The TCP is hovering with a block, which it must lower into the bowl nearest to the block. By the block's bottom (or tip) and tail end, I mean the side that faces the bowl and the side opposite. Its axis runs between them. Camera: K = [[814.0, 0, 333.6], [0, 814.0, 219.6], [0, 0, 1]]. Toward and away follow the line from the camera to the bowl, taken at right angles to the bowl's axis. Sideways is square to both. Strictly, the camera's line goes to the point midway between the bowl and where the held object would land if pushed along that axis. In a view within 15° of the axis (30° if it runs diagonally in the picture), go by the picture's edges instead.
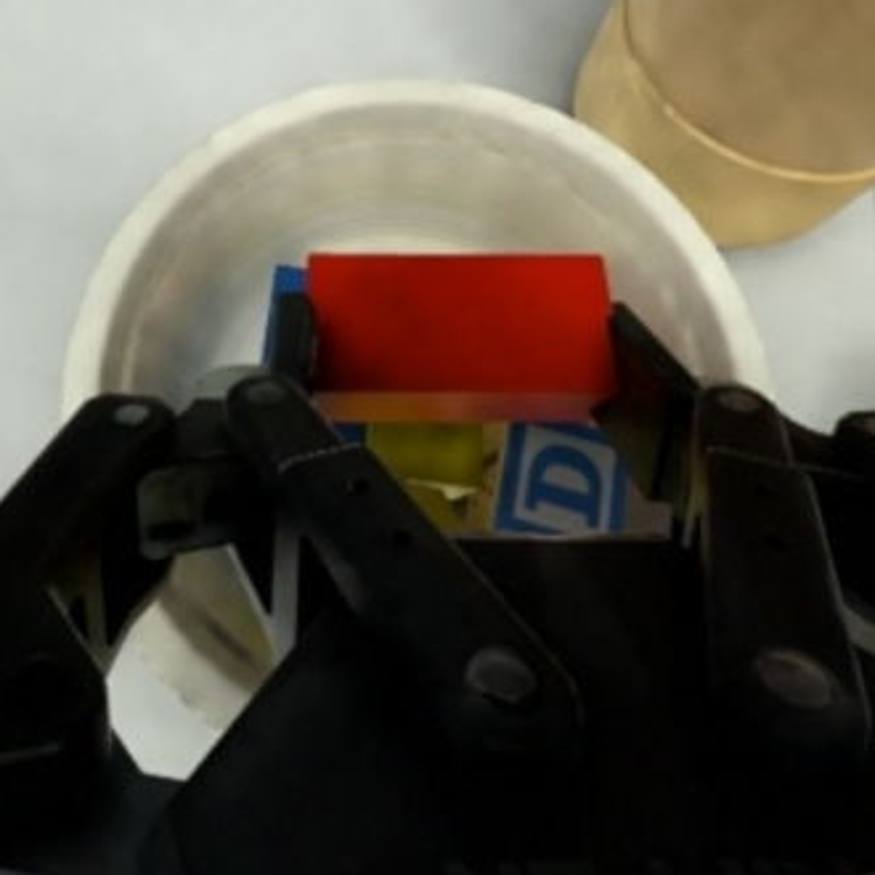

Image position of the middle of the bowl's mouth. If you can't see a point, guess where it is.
(420, 374)
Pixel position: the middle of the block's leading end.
(440, 359)
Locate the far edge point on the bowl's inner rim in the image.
(546, 134)
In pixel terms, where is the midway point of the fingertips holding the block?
(444, 328)
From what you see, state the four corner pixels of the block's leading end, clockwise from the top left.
(306, 299), (565, 300), (582, 422), (305, 423)
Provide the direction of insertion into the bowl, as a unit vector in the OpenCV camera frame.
[-0.02, 0.41, 0.91]
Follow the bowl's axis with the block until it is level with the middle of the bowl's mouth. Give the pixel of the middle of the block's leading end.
(440, 360)
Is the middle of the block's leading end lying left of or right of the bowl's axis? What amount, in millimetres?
2 mm right
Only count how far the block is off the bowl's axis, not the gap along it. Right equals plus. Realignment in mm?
-2 mm
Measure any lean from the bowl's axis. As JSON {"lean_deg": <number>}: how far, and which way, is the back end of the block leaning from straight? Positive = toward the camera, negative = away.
{"lean_deg": -2.1}
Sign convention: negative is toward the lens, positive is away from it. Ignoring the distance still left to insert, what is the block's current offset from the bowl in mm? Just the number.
5
